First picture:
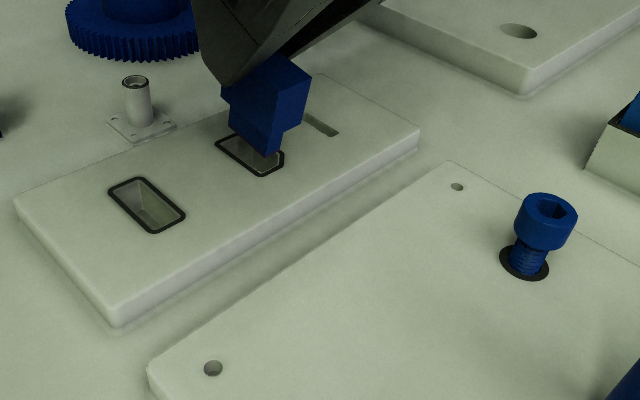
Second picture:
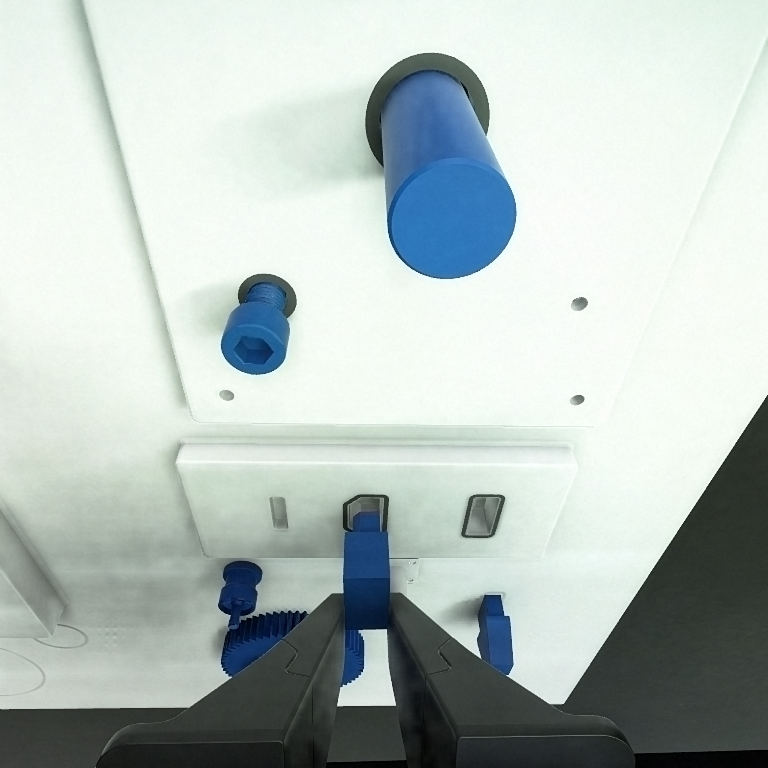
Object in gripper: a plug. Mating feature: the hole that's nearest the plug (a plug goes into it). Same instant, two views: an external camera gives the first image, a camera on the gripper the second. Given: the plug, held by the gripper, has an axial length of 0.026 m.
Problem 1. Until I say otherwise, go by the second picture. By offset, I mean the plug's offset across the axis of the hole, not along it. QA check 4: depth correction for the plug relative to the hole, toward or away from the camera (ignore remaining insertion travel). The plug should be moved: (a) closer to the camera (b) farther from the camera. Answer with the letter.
b
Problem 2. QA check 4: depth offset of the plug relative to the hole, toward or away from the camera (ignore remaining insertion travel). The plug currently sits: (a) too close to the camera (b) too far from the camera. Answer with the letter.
a
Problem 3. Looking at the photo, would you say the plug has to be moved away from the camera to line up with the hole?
Yes
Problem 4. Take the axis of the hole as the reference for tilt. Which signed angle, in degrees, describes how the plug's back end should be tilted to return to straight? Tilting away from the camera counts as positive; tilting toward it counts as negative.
+9.9°
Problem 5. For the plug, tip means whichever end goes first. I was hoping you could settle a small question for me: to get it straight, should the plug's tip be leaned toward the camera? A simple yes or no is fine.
Yes
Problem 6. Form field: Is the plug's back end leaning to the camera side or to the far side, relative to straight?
The back end leans 9.9° to the camera side.
